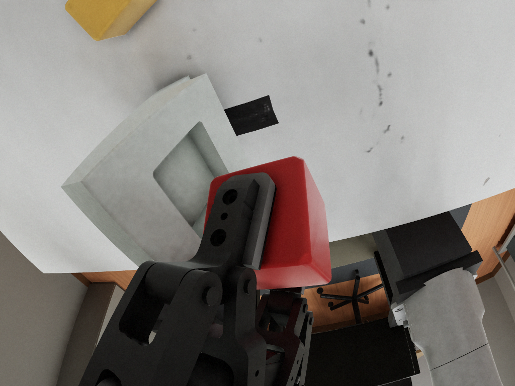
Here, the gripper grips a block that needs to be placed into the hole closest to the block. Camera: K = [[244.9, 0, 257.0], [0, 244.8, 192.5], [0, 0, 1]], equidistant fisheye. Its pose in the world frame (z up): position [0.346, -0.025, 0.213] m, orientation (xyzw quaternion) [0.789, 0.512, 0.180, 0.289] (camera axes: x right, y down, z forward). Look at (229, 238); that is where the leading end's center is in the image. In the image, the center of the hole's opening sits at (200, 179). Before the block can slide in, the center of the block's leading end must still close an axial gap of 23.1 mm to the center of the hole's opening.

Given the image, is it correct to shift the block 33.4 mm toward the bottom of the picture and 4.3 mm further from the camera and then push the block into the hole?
Not yet. That move goes the wrong way. Tilt the block's rear end 9° toward the bottom of the picture and 4° nearer to the camera, pivoting on its leading end. Roll it 17° clockwise, as seen from its rear end. Shift the block 33.4 mm toward the top of the picture and 4.3 mm further from the camera. Then guide it straight in.
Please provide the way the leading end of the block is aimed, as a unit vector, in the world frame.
[-0.01, -0.99, -0.15]
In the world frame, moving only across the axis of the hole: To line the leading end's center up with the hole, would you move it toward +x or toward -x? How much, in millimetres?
-x, 19.7 mm
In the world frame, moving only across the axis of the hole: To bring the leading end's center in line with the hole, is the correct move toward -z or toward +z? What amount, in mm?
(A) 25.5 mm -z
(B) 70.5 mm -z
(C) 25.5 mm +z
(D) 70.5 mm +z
A
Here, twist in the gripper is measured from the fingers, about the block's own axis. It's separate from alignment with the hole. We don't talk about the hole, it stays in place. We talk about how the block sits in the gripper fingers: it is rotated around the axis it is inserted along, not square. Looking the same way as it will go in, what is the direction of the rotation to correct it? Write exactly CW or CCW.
CW
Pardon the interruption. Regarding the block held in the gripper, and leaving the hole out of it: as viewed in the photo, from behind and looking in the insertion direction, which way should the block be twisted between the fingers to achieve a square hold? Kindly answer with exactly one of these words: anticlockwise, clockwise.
clockwise
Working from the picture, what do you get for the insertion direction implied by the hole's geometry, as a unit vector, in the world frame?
[-0.06, -0.95, -0.31]
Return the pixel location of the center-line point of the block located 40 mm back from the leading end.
(304, 226)
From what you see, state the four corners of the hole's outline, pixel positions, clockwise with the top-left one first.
(200, 119), (234, 182), (202, 241), (150, 174)
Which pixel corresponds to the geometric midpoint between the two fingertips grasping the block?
(274, 216)
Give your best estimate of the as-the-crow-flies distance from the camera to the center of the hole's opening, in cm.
14.7 cm
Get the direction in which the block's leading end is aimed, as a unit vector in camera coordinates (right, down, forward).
[-0.90, 0.20, 0.38]
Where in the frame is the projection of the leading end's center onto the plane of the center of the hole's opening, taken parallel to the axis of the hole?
(197, 236)
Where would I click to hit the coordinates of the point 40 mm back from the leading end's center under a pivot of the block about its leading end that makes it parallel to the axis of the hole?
(303, 241)
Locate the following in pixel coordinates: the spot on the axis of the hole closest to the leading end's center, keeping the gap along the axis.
(232, 175)
